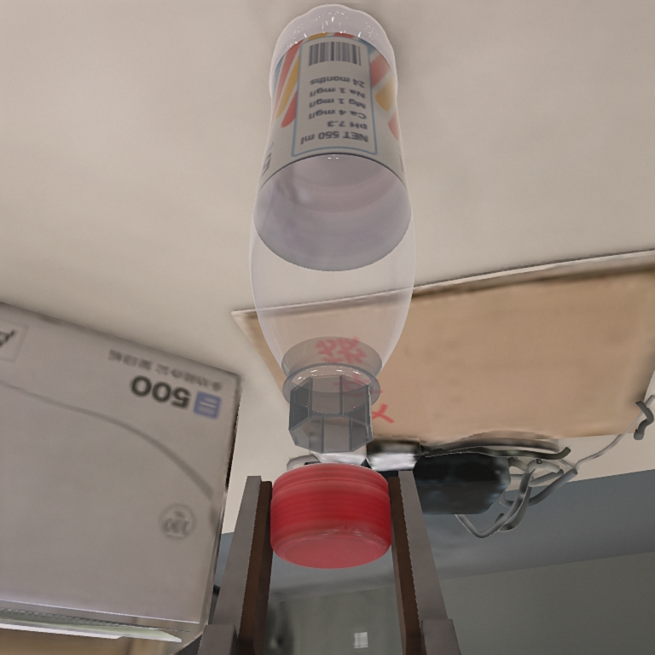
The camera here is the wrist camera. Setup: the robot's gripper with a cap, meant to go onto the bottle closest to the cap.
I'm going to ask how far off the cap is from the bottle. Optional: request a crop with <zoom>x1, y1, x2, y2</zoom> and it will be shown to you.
<zoom>200, 340, 490, 630</zoom>
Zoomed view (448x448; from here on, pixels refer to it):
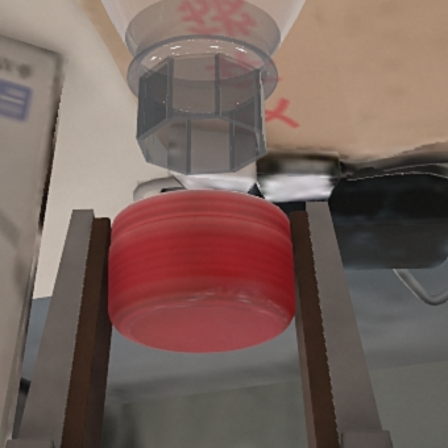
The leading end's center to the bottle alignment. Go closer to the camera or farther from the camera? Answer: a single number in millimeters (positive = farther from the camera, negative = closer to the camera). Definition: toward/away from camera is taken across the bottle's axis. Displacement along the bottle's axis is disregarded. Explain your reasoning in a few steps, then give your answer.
Leading end at (200, 226), bottle at (202, 146)
Gap along the axis ≈ 21.2 mm
Pushed straight on, it lands at (201, 121)
Its miss has a component of 25.3 px closer to the camera
Scale that way ≈ 2.42 px/mm
Offset = 25.3 / 2.42 = 10.5 mm
Answer: 10.5
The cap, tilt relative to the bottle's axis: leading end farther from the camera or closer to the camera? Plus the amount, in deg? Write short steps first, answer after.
If it were straight, the cap would be seen about 67° from end-on
It's seen about 67° from end-on
Its back end leans 67 - 67 = 0°
Answer: 0°
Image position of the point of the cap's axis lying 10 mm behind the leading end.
(201, 281)
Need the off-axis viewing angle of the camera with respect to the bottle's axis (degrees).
63
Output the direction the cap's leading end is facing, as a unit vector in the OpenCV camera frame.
[-0.01, -0.79, 0.61]
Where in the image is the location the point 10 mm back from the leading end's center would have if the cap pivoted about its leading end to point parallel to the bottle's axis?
(200, 281)
